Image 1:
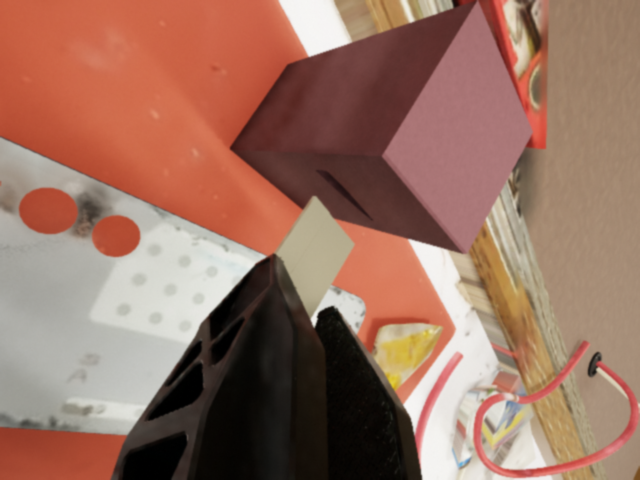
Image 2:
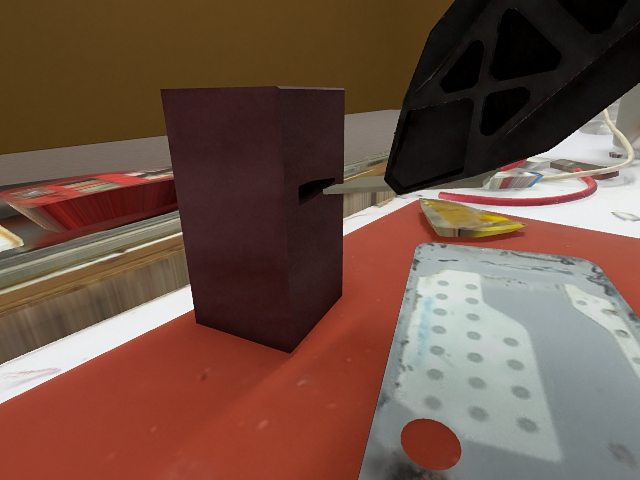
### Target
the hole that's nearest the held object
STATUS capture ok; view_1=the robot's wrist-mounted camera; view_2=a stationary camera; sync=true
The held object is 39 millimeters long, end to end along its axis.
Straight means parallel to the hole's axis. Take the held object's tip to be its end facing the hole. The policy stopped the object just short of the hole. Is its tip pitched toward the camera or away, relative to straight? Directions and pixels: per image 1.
Its tip is pitched away from the camera.

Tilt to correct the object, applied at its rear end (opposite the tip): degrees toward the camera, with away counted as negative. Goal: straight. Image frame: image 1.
-13°

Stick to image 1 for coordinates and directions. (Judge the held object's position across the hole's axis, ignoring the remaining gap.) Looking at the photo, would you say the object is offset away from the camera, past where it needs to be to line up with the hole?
No

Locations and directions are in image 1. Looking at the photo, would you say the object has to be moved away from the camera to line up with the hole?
Yes
